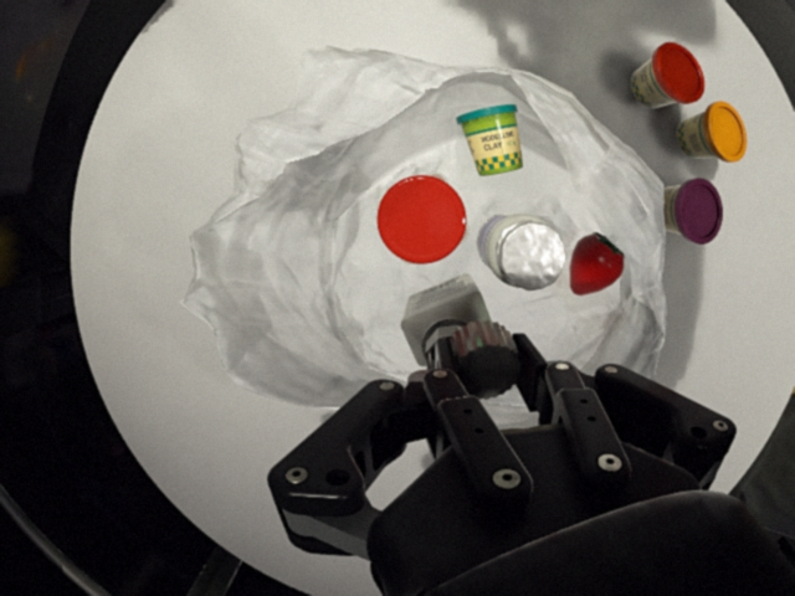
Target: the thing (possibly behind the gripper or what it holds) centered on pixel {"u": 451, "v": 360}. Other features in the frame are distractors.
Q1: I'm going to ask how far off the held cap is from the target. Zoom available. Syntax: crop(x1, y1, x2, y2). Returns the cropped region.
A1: crop(380, 240, 560, 420)
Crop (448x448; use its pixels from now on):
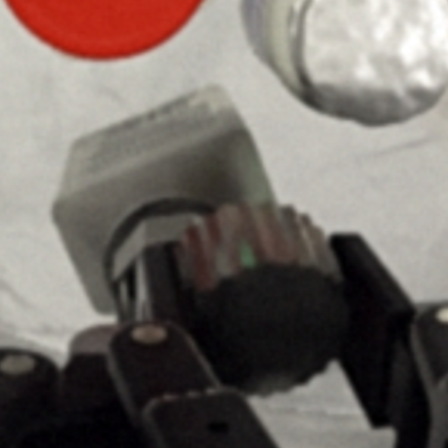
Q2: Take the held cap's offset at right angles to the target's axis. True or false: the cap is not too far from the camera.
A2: True
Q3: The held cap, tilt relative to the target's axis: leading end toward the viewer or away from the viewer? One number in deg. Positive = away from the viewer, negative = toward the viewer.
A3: -14
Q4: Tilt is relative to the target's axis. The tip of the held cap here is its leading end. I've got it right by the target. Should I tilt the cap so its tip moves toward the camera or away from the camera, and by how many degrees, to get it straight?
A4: Tip away from the camera, 14°
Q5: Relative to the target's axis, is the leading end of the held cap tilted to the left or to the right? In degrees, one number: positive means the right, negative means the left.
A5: -1
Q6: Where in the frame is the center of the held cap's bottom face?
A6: [248, 272]
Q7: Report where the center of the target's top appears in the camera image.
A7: [178, 299]
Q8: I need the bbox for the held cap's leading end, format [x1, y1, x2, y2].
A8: [163, 199, 331, 338]
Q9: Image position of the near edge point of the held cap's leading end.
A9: [236, 201]
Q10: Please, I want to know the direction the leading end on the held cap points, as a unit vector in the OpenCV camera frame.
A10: [0.02, -0.46, 0.89]
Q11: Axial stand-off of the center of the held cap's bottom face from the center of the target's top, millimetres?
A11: 8.4 mm
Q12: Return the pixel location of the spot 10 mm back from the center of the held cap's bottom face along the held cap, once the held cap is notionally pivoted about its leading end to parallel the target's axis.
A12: [254, 293]
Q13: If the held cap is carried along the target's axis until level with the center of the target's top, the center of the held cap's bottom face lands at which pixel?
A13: [243, 256]
